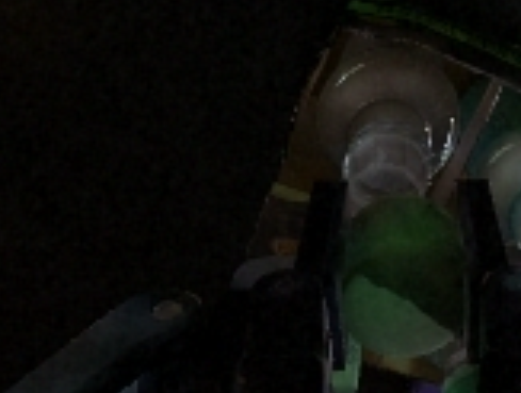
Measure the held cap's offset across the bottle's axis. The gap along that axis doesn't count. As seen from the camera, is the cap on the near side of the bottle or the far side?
near
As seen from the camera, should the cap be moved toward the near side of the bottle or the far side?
far
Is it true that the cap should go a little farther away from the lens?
Yes
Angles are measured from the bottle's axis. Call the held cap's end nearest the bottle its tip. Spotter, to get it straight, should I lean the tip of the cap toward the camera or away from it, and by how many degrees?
Away from the camera, 4.2°
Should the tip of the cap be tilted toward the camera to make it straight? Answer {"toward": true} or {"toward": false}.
{"toward": false}
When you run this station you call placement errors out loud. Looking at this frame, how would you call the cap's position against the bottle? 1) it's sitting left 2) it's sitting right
2
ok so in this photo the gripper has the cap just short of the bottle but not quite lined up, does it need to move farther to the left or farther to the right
farther to the left
